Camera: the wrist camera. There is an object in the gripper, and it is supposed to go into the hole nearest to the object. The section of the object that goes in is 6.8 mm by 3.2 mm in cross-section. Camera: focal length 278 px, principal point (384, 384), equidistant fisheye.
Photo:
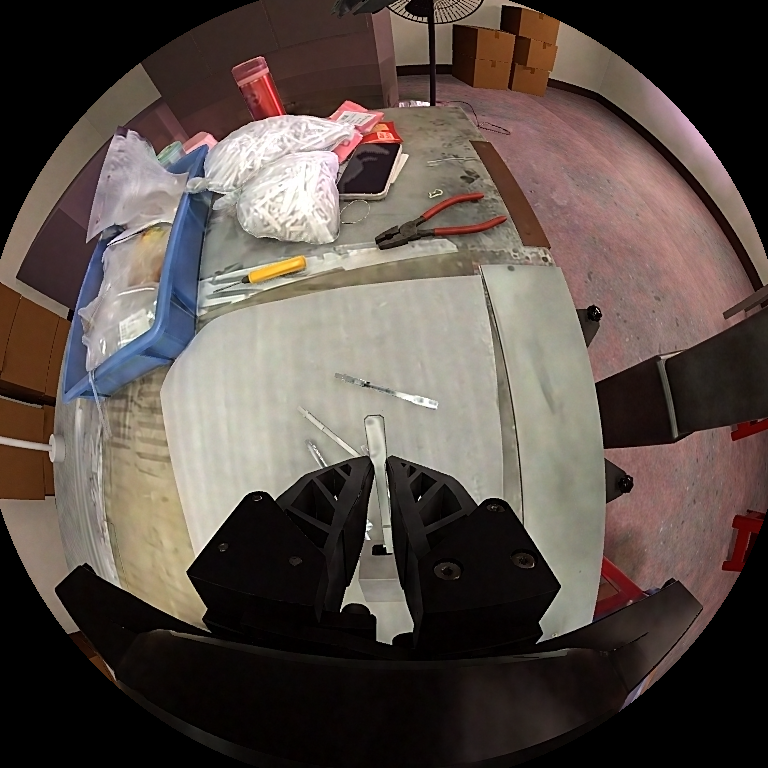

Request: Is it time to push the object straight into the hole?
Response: No. Swing the object's tail end 6° to the far side, pivoting on its leading end. Turn it 2° clockwise, as seen from its tail end. Shift the object 4.7 mm left and 5.9 mm to the far side. Then guide it straight in.

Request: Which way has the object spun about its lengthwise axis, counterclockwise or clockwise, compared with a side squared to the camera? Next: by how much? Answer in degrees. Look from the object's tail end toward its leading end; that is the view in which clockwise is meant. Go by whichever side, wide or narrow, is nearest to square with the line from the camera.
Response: Unclear from this view: probably between 30° clockwise and 0°. A closer look or another angle would help.

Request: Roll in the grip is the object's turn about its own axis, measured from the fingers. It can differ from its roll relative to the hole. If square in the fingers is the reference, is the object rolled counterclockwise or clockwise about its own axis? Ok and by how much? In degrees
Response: Can't tell exactly from this view: somewhere between 18° clockwise and 11° counterclockwise. A closer look or another angle would help.

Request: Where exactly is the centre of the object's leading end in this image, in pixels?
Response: (389, 551)

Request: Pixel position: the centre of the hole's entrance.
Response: (382, 549)

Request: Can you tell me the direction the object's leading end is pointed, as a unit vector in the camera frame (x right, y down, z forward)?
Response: [0.07, 0.89, 0.46]

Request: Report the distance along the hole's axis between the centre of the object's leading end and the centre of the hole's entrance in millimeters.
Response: 5.6 mm

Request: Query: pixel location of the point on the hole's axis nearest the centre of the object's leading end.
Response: (381, 545)

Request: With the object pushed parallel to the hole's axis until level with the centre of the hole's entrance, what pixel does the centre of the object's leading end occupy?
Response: (390, 555)
